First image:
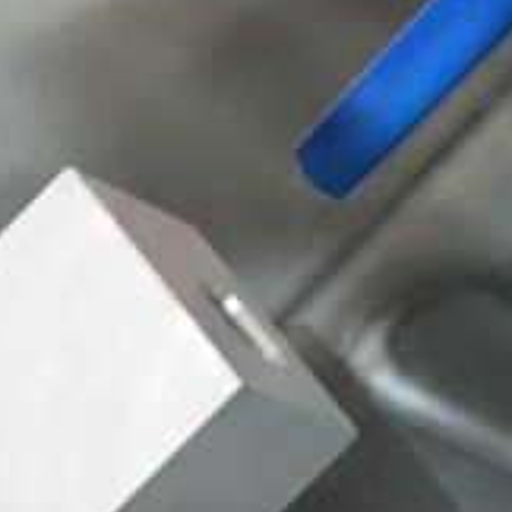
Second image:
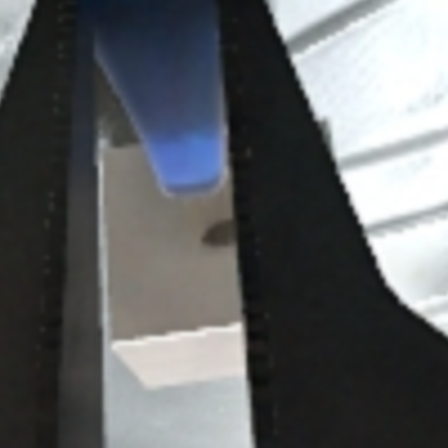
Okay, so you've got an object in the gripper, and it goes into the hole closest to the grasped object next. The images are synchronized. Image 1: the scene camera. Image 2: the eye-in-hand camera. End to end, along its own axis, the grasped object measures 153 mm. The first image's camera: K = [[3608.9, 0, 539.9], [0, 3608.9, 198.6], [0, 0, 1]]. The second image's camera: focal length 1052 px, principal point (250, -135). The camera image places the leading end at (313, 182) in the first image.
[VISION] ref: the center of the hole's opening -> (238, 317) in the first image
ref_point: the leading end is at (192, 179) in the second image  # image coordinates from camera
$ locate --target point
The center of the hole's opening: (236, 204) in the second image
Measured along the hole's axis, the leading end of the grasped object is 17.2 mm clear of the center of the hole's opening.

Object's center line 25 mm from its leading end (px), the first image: (457, 29)
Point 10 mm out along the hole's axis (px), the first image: (297, 257)
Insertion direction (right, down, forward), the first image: [-0.70, 0.70, 0.13]
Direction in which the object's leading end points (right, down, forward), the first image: [-0.68, 0.70, 0.23]
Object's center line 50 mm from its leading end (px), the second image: (167, 70)
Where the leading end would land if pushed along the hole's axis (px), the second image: (202, 214)
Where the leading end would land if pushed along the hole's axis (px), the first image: (210, 285)
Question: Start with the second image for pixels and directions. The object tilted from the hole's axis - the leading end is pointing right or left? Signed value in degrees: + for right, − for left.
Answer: -1
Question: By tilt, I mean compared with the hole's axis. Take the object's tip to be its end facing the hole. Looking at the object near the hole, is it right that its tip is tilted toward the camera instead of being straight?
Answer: No
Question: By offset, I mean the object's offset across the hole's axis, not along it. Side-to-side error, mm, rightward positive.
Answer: -5.3 mm
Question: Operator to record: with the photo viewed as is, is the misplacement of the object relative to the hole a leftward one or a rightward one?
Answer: Leftward
